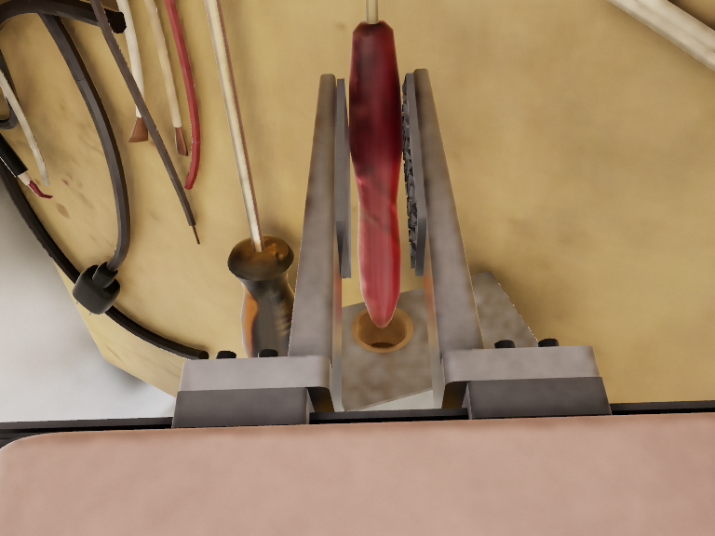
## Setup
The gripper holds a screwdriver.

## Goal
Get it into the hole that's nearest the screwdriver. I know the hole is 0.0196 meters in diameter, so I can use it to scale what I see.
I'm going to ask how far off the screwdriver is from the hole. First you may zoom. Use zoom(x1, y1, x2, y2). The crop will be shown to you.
zoom(290, 240, 470, 420)
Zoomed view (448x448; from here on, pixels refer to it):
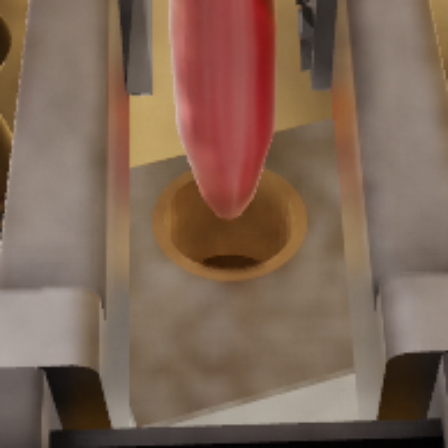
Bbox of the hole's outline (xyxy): [165, 170, 294, 269]

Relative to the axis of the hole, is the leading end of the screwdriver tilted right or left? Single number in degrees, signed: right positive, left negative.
1.1

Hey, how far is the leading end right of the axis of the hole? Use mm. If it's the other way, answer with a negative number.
0
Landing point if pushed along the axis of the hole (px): [228, 230]
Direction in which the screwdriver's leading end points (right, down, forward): [0.05, 0.76, 0.65]
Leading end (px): [228, 209]
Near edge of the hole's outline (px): [229, 270]
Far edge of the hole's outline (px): [229, 170]

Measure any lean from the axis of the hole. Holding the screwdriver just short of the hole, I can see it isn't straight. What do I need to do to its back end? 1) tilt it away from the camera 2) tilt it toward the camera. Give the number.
2
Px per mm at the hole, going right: 6.6
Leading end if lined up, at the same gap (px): [229, 198]

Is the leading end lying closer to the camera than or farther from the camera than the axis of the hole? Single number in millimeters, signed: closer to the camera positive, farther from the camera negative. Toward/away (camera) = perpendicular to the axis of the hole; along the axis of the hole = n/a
2

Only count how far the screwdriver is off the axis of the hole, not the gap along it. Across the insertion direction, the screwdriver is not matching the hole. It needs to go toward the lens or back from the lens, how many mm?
Back from the lens, 2 mm.
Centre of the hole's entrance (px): [229, 218]
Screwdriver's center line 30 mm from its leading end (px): [223, 53]
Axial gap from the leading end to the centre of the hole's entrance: 5 mm
